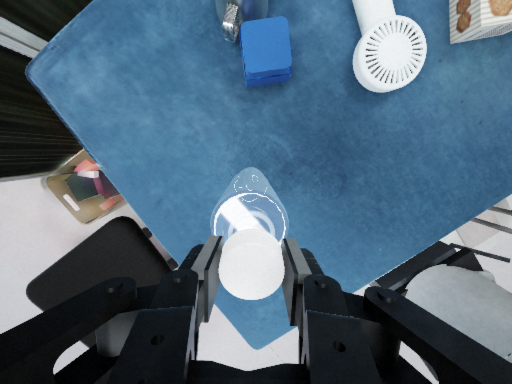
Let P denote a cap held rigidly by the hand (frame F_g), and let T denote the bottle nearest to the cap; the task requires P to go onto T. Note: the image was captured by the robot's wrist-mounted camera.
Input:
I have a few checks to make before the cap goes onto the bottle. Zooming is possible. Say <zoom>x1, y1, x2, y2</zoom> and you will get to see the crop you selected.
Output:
<zoom>170, 170, 310, 310</zoom>
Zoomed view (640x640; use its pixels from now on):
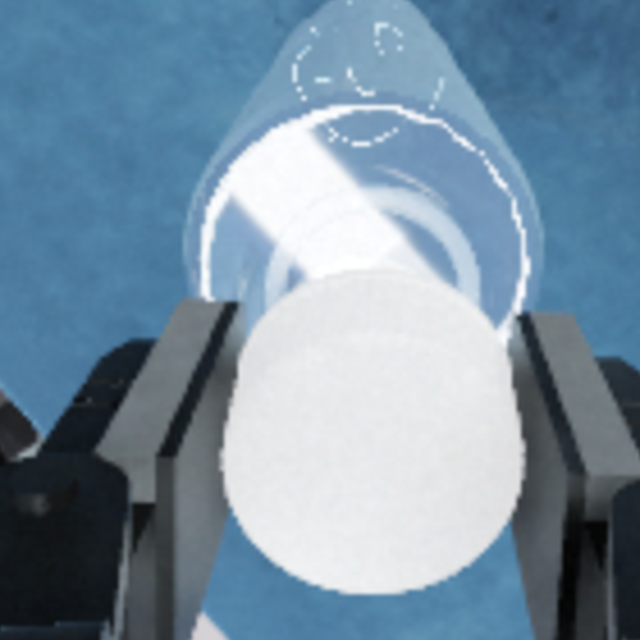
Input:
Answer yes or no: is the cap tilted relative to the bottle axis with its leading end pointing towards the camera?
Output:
yes
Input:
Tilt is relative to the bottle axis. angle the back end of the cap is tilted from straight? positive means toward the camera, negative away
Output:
-5.3°
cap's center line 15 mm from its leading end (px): (373, 474)
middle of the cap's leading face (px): (374, 393)
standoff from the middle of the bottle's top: 30.6 mm
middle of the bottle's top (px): (372, 295)
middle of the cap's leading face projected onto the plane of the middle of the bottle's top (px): (375, 295)
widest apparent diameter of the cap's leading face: 277 px
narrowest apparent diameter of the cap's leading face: 244 px
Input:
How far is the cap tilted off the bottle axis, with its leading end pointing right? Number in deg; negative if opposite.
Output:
0.3
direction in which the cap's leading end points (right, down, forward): [-0.01, -0.27, 0.96]
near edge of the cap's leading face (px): (375, 266)
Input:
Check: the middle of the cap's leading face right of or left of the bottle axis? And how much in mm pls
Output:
right, 0.3 mm
